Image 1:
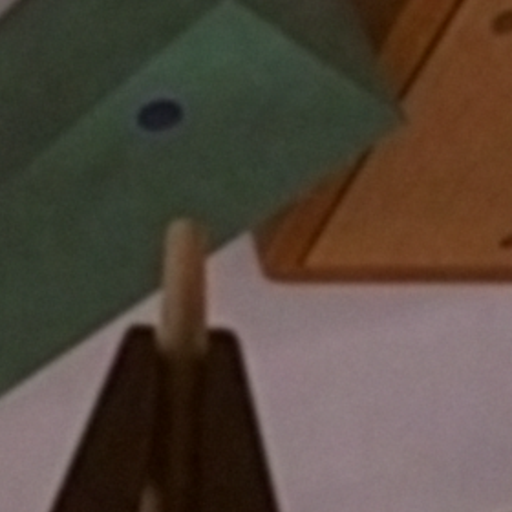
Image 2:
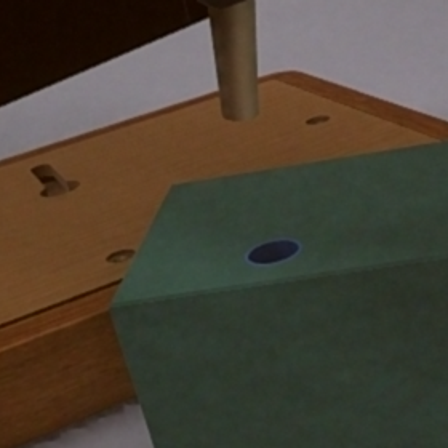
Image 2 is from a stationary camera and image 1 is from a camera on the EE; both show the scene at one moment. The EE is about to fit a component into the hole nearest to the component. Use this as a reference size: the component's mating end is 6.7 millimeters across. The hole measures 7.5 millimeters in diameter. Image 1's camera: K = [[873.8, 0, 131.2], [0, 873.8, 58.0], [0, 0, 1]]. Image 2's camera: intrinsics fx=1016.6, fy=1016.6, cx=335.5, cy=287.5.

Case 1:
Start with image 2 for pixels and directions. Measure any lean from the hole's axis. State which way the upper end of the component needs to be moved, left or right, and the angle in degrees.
Left, 8 degrees
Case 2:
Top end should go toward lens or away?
away
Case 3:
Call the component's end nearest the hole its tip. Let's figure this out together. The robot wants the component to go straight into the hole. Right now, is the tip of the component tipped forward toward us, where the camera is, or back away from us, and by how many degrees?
Back away from us, 10 degrees.
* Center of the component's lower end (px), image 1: (186, 229)
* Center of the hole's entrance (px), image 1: (160, 115)
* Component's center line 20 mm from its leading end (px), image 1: (181, 372)
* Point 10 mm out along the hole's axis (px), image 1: (171, 166)
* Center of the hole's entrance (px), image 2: (273, 251)
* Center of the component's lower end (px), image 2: (240, 113)
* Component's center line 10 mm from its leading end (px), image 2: (234, 42)
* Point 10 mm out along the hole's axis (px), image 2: (258, 187)
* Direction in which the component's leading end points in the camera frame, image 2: [0.02, 0.82, 0.57]
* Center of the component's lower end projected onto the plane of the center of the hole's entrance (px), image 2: (273, 251)
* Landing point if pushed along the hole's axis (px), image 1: (161, 116)
